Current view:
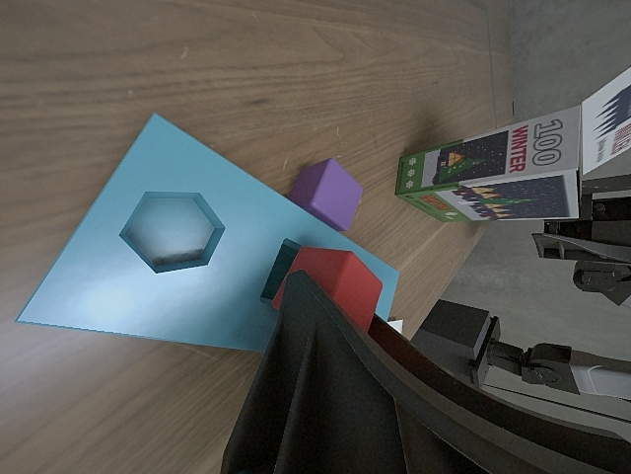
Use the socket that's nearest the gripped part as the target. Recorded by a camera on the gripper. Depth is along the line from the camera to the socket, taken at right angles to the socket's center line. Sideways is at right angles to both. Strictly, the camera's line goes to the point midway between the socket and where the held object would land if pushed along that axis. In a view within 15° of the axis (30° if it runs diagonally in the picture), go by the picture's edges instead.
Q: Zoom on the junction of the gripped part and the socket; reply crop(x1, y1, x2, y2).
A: crop(200, 200, 370, 370)
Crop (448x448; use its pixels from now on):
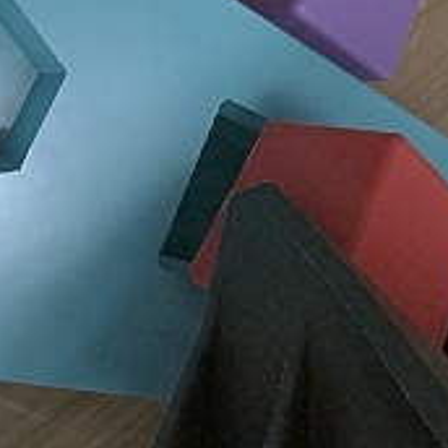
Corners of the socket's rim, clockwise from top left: (223, 95), (341, 156), (290, 304), (153, 267)
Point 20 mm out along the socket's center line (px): (307, 221)
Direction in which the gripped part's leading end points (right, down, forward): [-0.69, -0.04, 0.72]
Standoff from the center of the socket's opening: 4.5 mm
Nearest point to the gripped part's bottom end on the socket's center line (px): (268, 208)
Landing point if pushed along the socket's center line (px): (270, 223)
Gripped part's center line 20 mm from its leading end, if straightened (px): (332, 246)
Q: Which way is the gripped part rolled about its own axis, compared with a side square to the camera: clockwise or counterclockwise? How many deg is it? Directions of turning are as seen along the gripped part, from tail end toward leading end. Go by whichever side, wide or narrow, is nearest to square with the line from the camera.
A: Clockwise, 12°
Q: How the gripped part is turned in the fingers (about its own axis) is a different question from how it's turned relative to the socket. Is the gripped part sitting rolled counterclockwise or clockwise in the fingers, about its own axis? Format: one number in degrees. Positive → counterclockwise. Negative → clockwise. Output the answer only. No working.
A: -9
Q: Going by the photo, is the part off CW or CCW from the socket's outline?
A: It's off 9° CW.
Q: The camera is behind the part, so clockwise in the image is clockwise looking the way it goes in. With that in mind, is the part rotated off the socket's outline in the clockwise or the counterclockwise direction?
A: It's rotated off in the clockwise direction.
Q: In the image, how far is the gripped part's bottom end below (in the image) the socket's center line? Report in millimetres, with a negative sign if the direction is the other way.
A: 3.4
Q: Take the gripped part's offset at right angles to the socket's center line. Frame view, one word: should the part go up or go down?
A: up
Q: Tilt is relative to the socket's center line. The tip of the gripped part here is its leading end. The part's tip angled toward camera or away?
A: toward
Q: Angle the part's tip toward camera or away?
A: away
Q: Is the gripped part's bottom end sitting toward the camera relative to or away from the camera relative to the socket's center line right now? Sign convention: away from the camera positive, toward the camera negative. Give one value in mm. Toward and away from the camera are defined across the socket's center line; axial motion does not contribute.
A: 5.5
